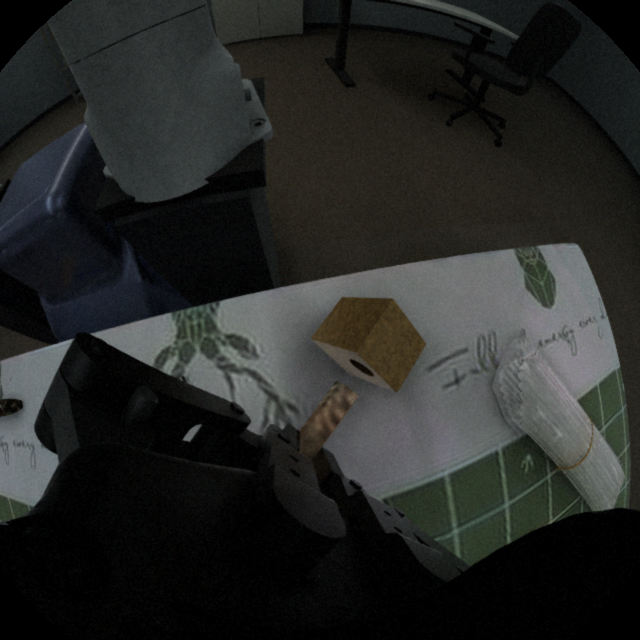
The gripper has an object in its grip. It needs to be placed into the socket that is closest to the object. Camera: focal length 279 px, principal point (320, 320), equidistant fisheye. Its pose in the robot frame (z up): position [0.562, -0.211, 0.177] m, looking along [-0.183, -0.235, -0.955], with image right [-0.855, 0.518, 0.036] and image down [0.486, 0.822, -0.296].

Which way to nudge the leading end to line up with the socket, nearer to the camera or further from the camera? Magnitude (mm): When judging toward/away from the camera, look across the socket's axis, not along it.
Unclear from this view: probably between 4.0 mm nearer and 7.0 mm further. A closer look or another angle would help.

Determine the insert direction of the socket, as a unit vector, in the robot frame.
[-0.92, -0.39, 0.00]

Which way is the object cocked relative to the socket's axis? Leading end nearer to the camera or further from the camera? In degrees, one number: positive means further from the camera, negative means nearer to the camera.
0

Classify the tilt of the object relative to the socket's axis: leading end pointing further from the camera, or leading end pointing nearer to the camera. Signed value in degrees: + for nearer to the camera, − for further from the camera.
0

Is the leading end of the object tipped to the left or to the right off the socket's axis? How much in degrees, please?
0°

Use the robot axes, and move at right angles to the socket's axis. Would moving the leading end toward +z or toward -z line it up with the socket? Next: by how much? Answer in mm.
Hard to tell from this view: probably between 8.0 mm -z and 2.0 mm +z. A closer look or another angle would help.

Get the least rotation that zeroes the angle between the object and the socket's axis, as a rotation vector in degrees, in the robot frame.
[0, 0, 0]

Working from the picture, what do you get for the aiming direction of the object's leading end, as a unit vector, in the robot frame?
[-0.92, -0.39, -0.01]
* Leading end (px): (347, 388)
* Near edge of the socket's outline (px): (363, 365)
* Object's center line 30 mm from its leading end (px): (311, 437)
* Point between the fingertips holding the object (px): (297, 458)
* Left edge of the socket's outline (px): (349, 359)
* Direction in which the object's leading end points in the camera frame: [0.59, -0.77, 0.27]
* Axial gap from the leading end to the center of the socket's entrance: 13.2 mm
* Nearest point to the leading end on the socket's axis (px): (347, 389)
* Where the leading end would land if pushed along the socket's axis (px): (362, 366)
